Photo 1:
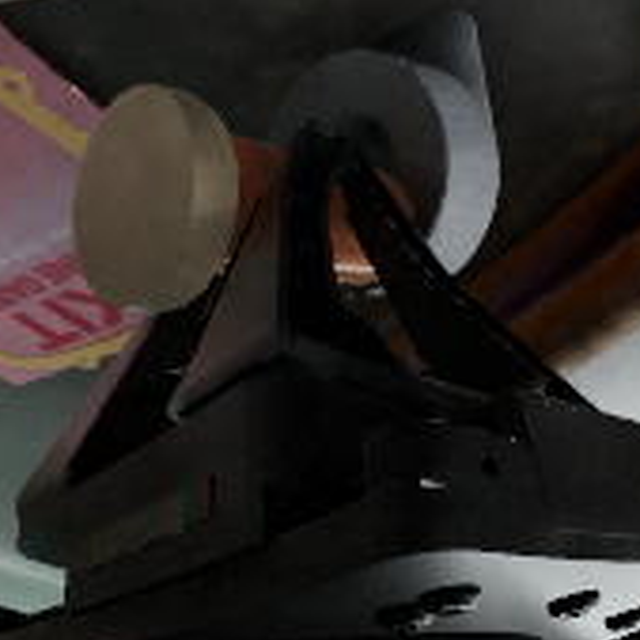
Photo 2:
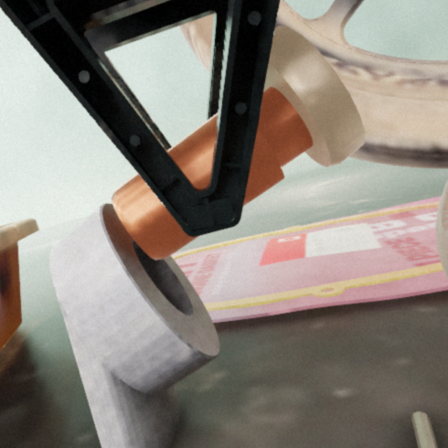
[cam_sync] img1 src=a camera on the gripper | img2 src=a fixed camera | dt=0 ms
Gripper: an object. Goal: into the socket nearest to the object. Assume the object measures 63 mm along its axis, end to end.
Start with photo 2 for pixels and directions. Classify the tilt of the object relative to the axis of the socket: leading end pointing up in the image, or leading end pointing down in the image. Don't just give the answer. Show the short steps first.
Leading end at (135, 227)
50 mm back along its center line: (280, 124)
If it were straight, that would be at (275, 116)
The difference has a component of 8.8 px down in the image
At about 3.63 px/mm, that's 8.8 / 3.63 = 2.4 mm
Its tail end leans asin(2.4 / 50) = 3° that way, so its leading end points up in the image
Answer: up

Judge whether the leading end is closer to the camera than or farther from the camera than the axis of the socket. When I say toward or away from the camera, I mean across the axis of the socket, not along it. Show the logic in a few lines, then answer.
Photo 2: leading end at (135, 227), socket at (163, 275)
Photo 1: leading end at (370, 226), socket at (343, 169)
Let g be the gap along the axis, d the offset away from photo 2's camera, and s the offset downward in photo 2
s ≈ -17.0 mm
In photo 2 it looks 1.9 mm out along the axis: 0.97 g + 0.23 d + 0.01 s = 1.9
In photo 1 it looks 11.5 mm across the axis (down is positive): 0.51 d - 0.86 s = 11.5
Solving: g = 3.6 mm, d = -6.1 mm
Answer: closer

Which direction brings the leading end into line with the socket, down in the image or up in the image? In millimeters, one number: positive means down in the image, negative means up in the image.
17.0
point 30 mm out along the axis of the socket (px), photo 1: (248, 153)
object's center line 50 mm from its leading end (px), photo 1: (183, 195)
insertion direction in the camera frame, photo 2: [-0.75, 0.60, 0.28]
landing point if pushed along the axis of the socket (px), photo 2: (126, 234)
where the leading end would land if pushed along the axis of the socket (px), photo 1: (380, 227)

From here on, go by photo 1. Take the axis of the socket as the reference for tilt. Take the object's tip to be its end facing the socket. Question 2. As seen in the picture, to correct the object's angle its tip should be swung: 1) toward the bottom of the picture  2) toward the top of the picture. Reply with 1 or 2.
2

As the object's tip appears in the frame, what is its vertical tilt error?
Tip tilted down
